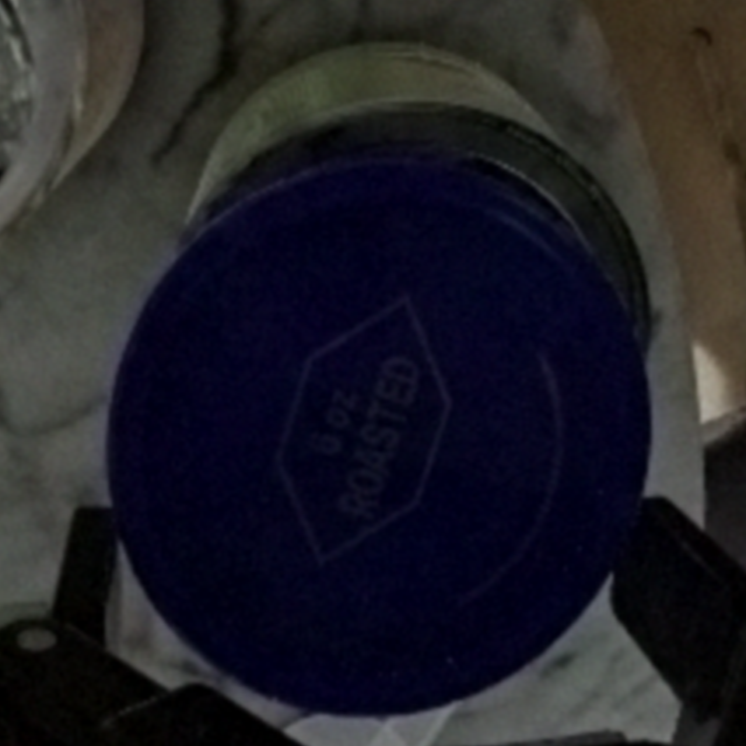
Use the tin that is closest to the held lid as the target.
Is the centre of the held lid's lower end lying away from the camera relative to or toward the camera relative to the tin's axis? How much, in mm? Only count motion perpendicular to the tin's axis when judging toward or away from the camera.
Away, 6 mm
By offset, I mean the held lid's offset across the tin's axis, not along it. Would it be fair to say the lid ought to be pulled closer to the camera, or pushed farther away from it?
pulled
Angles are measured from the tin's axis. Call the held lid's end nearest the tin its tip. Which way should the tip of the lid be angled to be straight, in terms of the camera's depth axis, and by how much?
Toward the camera, 19°
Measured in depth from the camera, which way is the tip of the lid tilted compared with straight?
Away from the camera
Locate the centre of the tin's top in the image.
(408, 352)
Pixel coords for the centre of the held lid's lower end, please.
(388, 444)
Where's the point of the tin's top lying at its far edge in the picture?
(430, 557)
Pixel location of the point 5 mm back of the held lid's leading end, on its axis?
(396, 449)
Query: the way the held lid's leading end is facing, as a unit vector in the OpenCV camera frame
[-0.04, -0.07, 1.00]
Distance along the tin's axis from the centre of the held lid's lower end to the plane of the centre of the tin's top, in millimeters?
18 mm
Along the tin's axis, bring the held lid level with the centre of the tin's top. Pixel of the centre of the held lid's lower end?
(383, 390)
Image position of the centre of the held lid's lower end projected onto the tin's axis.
(416, 403)
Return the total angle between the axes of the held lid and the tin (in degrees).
24 degrees
